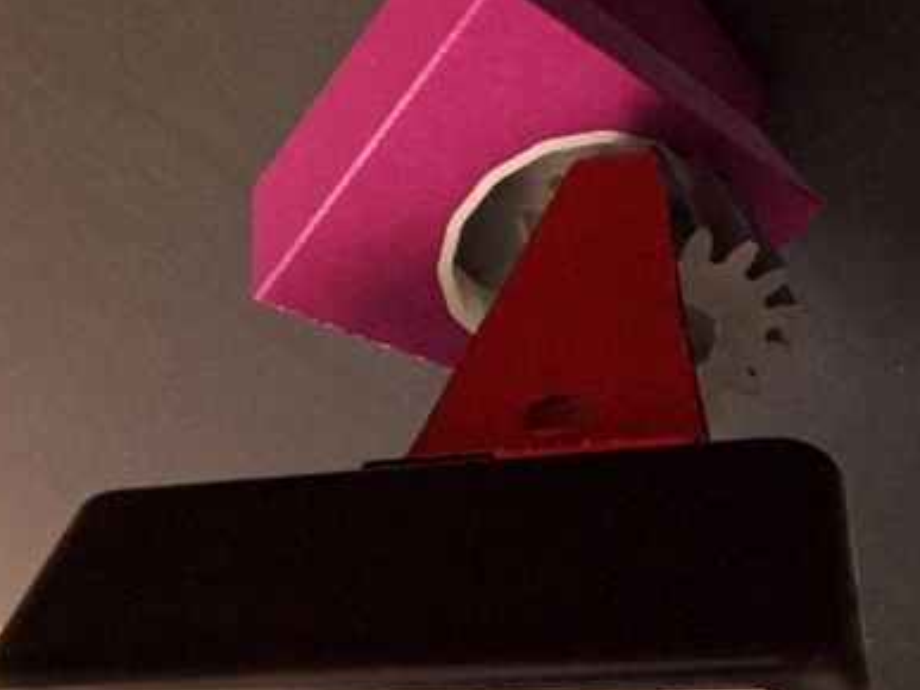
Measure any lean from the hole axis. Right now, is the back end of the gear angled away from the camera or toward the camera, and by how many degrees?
Toward the camera, 4 degrees
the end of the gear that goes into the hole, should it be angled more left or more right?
left
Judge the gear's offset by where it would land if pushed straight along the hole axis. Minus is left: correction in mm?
-7.8 mm
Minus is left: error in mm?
7.8 mm
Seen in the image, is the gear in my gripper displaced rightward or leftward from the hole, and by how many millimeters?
Rightward, 7.8 mm
